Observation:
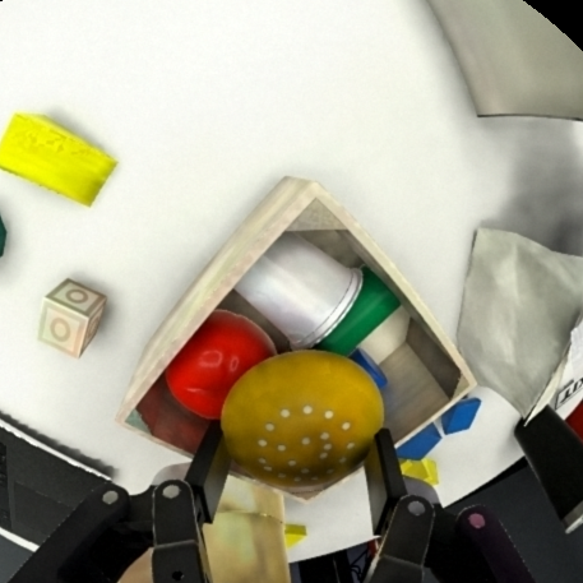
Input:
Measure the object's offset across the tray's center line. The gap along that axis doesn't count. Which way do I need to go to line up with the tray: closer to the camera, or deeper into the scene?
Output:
Deeper into the scene.

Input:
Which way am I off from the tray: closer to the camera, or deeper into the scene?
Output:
Closer to the camera.

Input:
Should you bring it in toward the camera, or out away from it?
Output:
Out away from it

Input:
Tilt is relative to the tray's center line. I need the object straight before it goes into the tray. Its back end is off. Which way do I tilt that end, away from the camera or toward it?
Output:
Away from the camera.

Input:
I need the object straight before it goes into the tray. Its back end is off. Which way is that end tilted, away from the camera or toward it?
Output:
Toward the camera.

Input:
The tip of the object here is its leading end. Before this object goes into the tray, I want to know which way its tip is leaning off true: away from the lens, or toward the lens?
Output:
Away from the lens

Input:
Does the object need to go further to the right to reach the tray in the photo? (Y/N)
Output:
Y
